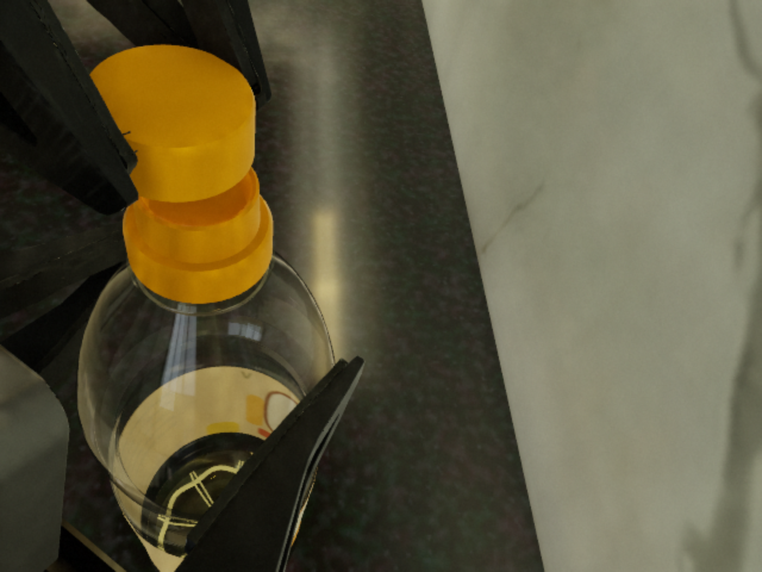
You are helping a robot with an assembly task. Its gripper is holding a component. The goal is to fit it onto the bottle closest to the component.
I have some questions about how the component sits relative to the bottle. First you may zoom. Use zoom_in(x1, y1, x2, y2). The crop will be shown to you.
zoom_in(70, 40, 320, 290)
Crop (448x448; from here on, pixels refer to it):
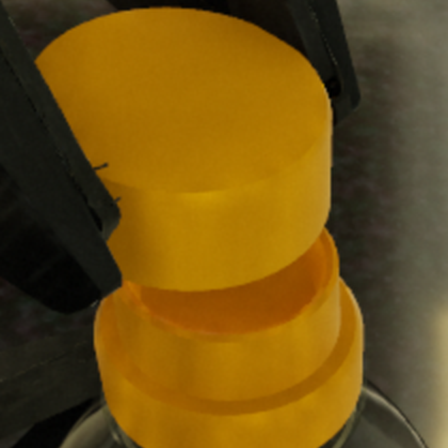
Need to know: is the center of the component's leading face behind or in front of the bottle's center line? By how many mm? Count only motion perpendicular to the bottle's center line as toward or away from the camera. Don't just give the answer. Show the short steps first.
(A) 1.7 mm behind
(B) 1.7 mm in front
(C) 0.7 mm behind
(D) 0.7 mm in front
Lower end at (191, 191), bottle at (226, 256)
Gap along the axis ≈ 8.1 mm
Pushed straight on, it lands at (197, 246)
Its miss has a component of 11.0 px away from the viewer
Scale that way ≈ 6.38 px/mm
Offset = 11.0 / 6.38 = 1.7 mm
Final answer: A
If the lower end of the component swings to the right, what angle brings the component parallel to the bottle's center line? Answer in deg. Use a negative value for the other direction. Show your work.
Lower end at (191, 191)
10 mm back along its center line: (183, 114)
If it were straight, that would be at (182, 113)
The difference has a component of 1.1 px to the right
At about 10.64 px/mm, that's 1.1 / 10.64 = 0.1 mm
Its upper end leans asin(0.1 / 10) = 1° that way, so its lower end points to the left
Final answer: 1
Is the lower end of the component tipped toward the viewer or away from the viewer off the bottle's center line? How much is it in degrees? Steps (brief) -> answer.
If it were straight, the component would be seen about 48° from end-on
It's seen about 48° from end-on
Its upper end leans 48 - 48 = 0°
Final answer: 0°
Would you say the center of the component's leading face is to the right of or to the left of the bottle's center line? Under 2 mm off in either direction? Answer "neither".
Left
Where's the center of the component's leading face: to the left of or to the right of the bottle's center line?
Left
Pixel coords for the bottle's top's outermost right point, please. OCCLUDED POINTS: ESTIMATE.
(339, 251)
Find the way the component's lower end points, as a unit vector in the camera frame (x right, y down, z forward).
[-0.20, 0.57, 0.80]
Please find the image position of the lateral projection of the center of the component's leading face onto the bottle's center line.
(222, 201)
